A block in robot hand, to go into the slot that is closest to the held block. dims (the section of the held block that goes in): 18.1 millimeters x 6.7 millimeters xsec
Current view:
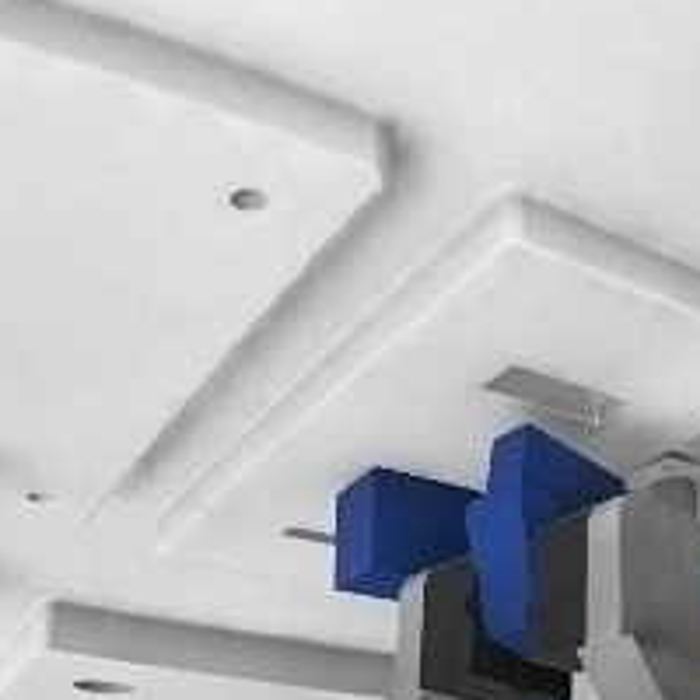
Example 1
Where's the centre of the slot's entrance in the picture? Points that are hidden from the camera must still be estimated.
(558, 396)
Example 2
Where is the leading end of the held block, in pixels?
(560, 461)
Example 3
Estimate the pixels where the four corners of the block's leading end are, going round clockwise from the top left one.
(492, 439), (527, 422), (625, 481), (589, 496)
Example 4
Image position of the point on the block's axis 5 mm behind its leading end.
(557, 494)
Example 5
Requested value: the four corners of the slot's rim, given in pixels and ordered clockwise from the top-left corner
(480, 389), (514, 365), (633, 404), (597, 425)
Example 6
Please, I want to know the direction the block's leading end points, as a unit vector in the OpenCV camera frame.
[0.10, -0.86, 0.49]
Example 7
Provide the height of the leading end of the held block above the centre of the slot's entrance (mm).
7.6 mm
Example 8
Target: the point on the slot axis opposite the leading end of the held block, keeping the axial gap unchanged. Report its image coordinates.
(560, 449)
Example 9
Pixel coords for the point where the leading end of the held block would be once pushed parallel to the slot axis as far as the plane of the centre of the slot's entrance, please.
(557, 409)
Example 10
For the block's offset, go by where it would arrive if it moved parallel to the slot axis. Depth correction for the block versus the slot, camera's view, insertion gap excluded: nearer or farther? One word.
nearer
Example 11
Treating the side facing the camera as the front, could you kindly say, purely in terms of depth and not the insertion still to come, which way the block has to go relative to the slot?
Toward the front
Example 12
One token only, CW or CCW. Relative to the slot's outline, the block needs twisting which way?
CCW
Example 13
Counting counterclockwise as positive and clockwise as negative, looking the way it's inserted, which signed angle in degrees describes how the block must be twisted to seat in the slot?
7.3°
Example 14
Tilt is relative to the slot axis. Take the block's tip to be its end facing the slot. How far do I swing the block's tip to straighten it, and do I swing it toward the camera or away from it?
7.7°, toward the camera
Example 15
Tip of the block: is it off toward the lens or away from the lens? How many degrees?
Away from the lens, 7.7°
